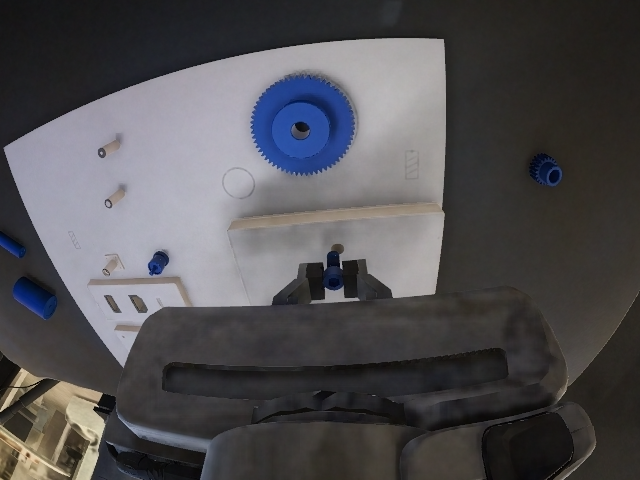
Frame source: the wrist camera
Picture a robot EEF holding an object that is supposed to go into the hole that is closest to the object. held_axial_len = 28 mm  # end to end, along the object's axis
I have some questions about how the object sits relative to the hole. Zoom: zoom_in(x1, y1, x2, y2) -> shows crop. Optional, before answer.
zoom_in(290, 220, 390, 320)
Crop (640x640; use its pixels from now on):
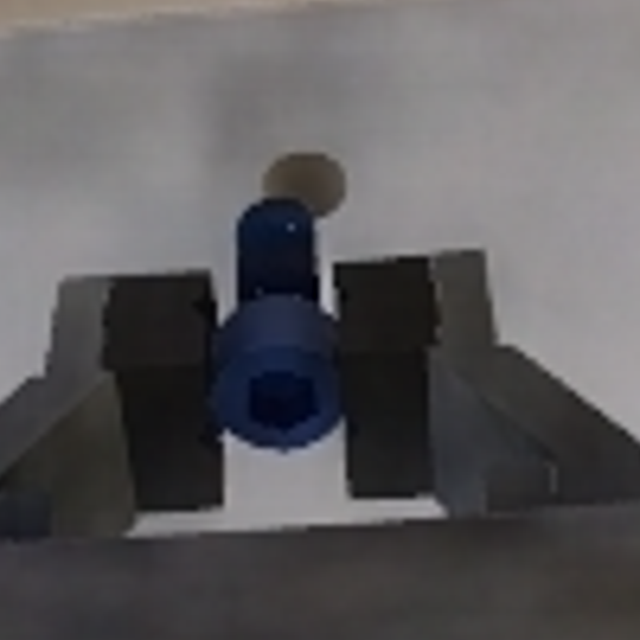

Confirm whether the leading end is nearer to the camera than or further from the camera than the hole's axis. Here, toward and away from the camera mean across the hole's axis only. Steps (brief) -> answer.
Leading end at (276, 225), hole at (304, 187)
Gap along the axis ≈ 9.7 mm
Pushed straight in, it lands at (275, 174)
Its miss has a component of 13.4 px nearer to the camera
Scale that way ≈ 7.71 px/mm
Offset = 13.4 / 7.71 = 1.7 mm
=> Nearer

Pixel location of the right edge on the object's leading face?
(316, 225)

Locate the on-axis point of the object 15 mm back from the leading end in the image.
(275, 314)

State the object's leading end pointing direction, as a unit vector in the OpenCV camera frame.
[0.04, -0.54, 0.84]

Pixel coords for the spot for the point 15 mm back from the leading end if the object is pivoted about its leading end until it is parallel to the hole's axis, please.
(277, 313)

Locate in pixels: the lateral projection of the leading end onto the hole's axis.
(306, 238)
